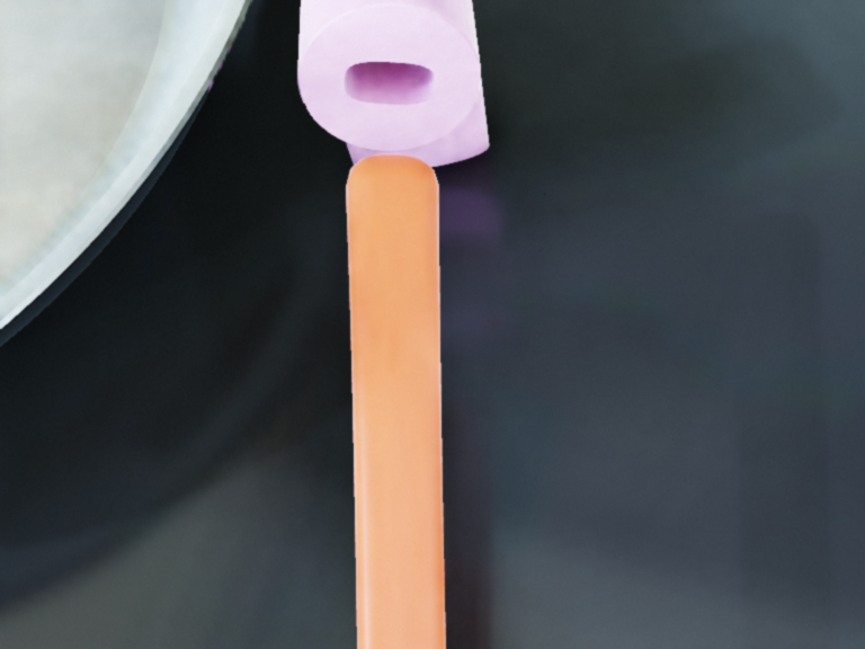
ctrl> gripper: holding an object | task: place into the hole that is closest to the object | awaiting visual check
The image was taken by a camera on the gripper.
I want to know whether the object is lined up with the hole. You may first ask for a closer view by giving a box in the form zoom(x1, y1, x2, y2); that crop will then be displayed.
zoom(60, 0, 590, 530)
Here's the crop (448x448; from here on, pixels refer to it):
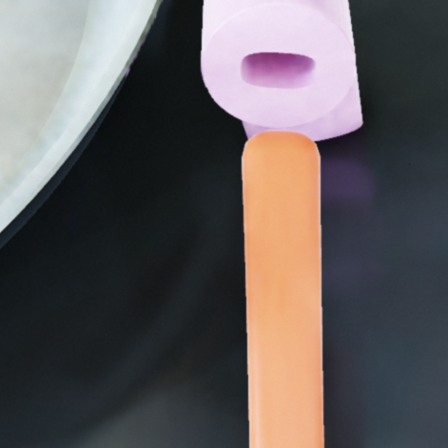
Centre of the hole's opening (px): (278, 70)
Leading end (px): (280, 134)
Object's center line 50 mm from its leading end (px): (284, 365)
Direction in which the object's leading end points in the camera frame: [-0.03, -0.95, 0.30]
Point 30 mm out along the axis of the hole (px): (283, 164)
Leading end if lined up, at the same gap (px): (281, 133)
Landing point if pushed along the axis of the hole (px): (277, 71)
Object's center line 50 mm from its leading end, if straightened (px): (288, 329)

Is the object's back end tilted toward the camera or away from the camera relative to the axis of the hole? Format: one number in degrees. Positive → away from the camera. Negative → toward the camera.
20

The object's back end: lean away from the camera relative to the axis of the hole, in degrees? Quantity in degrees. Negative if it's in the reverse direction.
20

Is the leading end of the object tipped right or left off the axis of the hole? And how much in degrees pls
Right, 1°
